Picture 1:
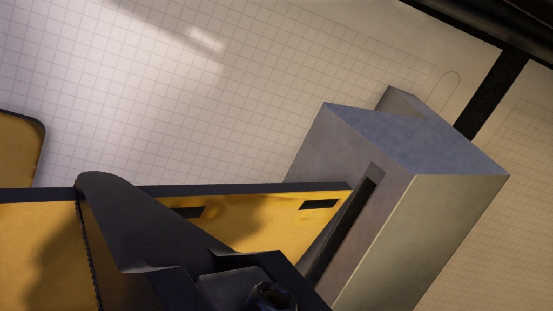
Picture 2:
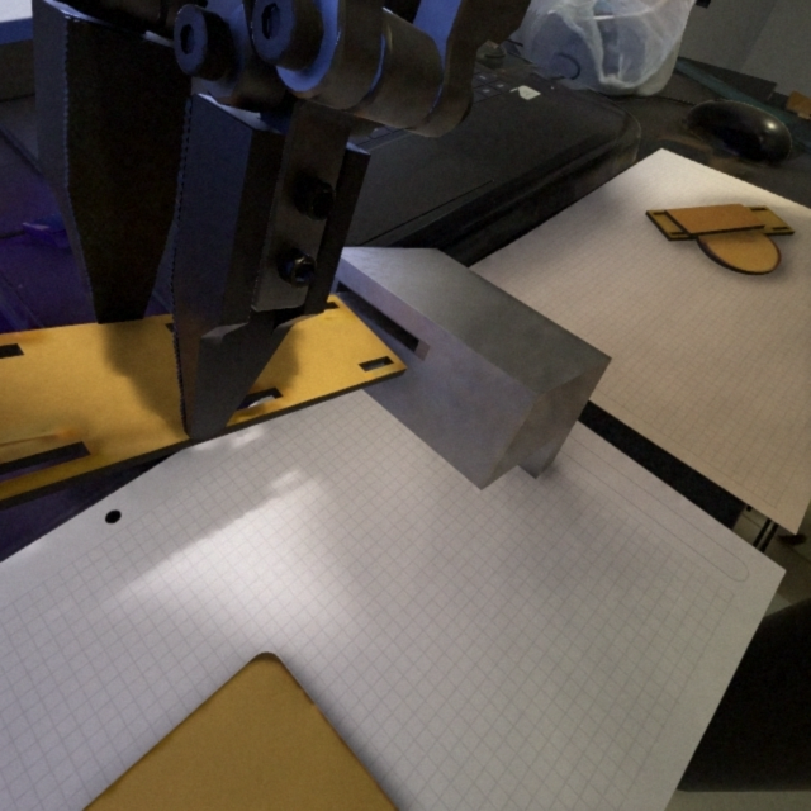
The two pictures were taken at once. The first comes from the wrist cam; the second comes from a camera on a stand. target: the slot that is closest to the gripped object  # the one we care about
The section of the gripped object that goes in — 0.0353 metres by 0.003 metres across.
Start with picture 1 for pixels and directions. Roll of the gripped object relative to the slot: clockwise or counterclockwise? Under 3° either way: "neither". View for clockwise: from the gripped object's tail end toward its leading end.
clockwise
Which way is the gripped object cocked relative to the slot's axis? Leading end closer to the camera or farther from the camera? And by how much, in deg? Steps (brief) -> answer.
Leading end at (315, 230)
50 mm back along its center line: (152, 251)
If it were straight, that would be at (155, 250)
The difference has a component of 3.5 px farther from the camera
At about 2.63 px/mm, that's 3.5 / 2.63 = 1.3 mm
Its tail end leans asin(1.3 / 50) = 1° that way, so its leading end points closer to the camera
Answer: 1° closer
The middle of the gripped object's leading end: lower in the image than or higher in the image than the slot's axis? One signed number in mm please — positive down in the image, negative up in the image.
-1.8
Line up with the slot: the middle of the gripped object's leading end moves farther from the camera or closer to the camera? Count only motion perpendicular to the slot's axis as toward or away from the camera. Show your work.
Picture 1: leading end at (315, 230), slot at (338, 234)
Picture 2: leading end at (368, 333), slot at (375, 315)
Let g be the gap along the axis, d the offset away from picture 1's camera, and s the offset downward in picture 1
s ≈ -1.8 mm
In picture 1 it looks 5.9 mm out along the axis: 0.62 g + 0.79 d + 0.01 s = 5.9
In picture 2 it looks 5.3 mm across the axis (down is positive): 0.99 d - 0.17 s = 5.3
Solving: g = 3.1 mm, d = 5.0 mm
Answer: closer
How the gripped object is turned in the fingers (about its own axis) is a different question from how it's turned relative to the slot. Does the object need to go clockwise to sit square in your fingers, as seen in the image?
No
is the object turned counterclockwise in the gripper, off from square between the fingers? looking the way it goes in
no
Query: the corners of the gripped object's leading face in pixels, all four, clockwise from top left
(348, 181), (354, 189), (286, 275), (281, 266)
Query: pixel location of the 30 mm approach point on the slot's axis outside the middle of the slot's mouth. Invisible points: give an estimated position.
(257, 246)
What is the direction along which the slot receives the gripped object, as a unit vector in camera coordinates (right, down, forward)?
[0.70, 0.03, 0.71]
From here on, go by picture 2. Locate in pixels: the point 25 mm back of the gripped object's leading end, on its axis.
(307, 346)
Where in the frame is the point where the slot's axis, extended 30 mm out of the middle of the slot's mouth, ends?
(300, 325)
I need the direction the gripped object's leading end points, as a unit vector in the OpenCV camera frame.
[0.61, -0.26, 0.75]
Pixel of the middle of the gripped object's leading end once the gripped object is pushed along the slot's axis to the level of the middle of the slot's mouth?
(375, 332)
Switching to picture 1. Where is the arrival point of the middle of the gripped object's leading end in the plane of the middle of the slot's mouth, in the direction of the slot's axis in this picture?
(323, 230)
